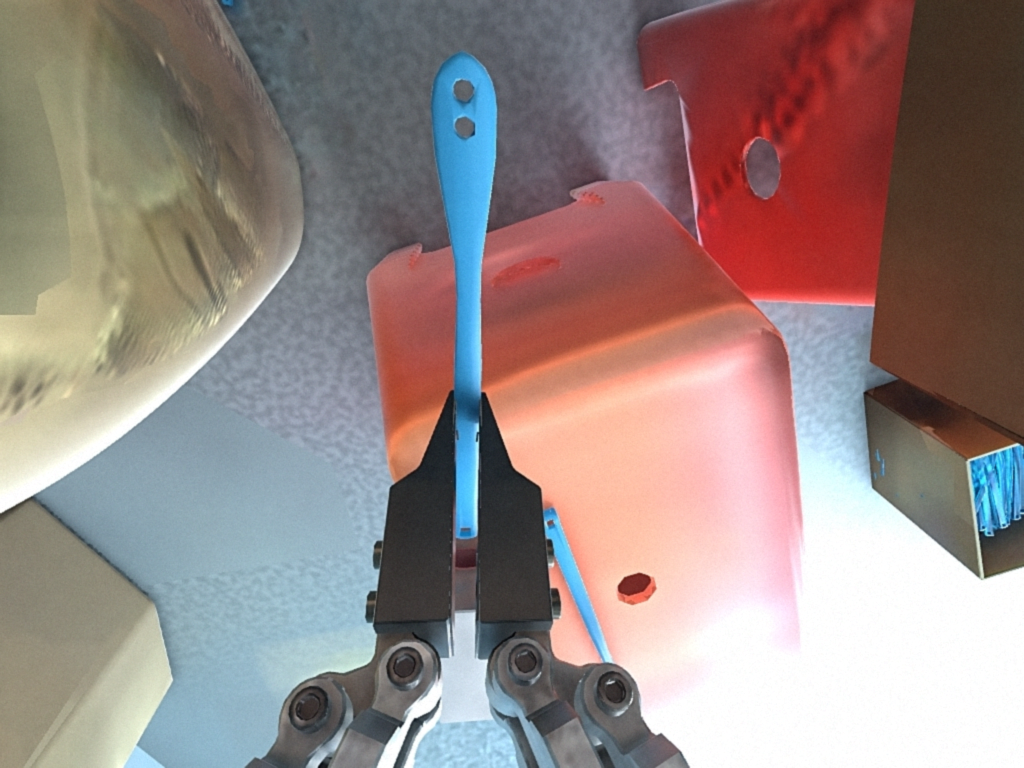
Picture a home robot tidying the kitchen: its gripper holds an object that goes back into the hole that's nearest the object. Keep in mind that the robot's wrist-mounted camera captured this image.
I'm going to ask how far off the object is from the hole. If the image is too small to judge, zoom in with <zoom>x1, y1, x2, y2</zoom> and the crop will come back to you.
<zoom>390, 430, 560, 600</zoom>
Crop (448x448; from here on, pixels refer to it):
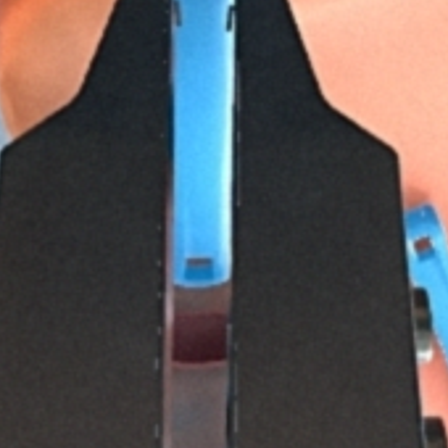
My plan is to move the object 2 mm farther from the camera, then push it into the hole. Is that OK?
Not yet. That move goes the wrong way. Swing the object's tail end 20° farther from the camera, pivoting on its leading end. Move the object 2 mm closer to the camera. Then push it straight in.
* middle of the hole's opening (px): (198,338)
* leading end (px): (198,270)
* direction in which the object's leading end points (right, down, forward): [-0.07, 0.74, 0.67]
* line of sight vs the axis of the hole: 48°
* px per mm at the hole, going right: 7.5
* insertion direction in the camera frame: [-0.04, 0.92, 0.38]
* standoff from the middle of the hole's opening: 10 mm
